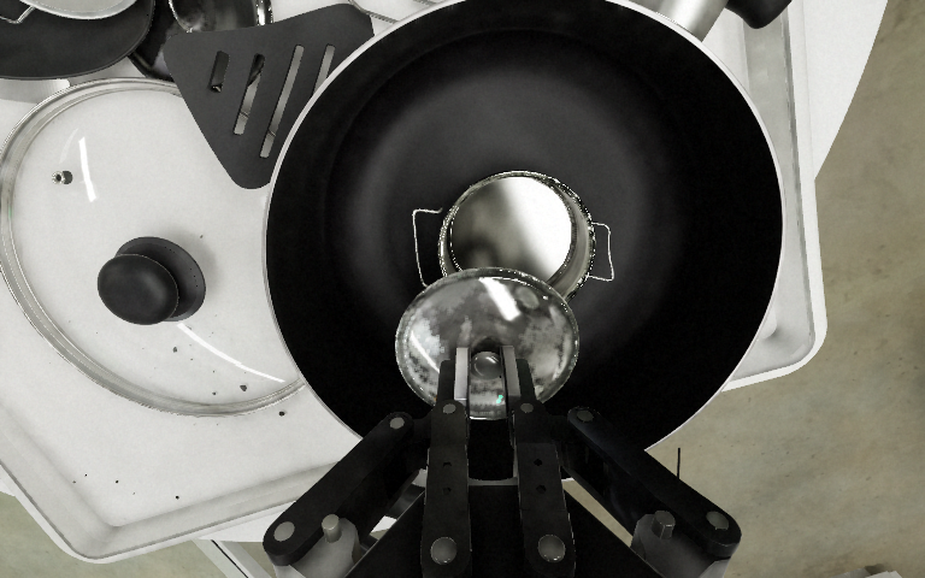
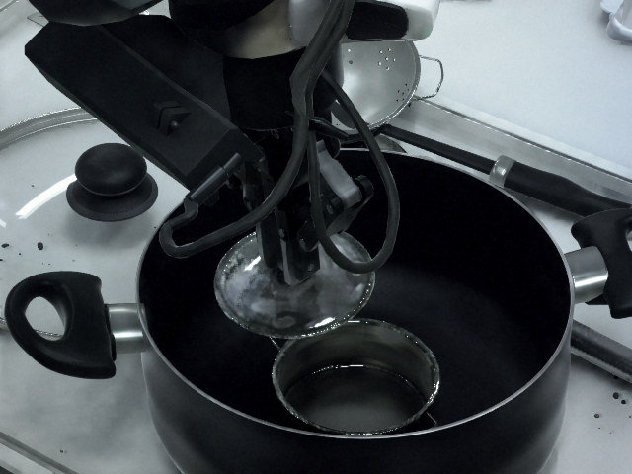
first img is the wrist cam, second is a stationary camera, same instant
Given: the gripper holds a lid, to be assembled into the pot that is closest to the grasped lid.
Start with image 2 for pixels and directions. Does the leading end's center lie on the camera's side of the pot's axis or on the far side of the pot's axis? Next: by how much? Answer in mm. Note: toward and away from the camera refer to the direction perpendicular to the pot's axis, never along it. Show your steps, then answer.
Image 2: leading end at x=294, y=280, pot at x=354, y=281
Image 1: leading end at x=486, y=349, pot at x=520, y=288
Let g be the gap along the axis, d the offset away from image 2's camera, and s the offset to the right in image 2
s ≈ -33.3 mm
In image 2 it looks -0.4 mm out along the axis: 0.76 g + 0.65 d + 0.01 s = -0.4
In image 1 it looks 23.3 mm out along the axis: 0.37 g - 0.77 d - 0.51 s = 23.3
Solving: g = 4.9 mm, d = -5.8 mm
So: 5.8 mm to the camera's side
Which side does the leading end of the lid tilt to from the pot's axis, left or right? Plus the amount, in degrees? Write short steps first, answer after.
Leading end at x=294, y=280
10 mm back along its center line: x=293, y=267
If it were straight, that would be at x=294, y=266
The difference has a component of 1.4 px left
At about 1.82 px/mm, that's 1.4 / 1.82 = 0.8 mm
Its rear end leans asin(0.8 / 10) = 5° that way, so its leading end points right
So: 5° right
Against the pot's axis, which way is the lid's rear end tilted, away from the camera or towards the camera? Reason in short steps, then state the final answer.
If it were straight, the lid would be seen about 49° from end-on
It's seen about 45° from end-on
Its rear end leans 49 - 45 = 4° towards the camera, so its leading end points away from the camera
So: towards
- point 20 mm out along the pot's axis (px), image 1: x=525, y=304
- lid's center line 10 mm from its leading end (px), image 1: x=488, y=361
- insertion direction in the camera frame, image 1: [0.01, -0.35, 0.94]
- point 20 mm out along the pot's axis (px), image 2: x=355, y=254
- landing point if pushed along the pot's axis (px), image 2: x=294, y=287
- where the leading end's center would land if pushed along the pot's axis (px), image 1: x=486, y=344
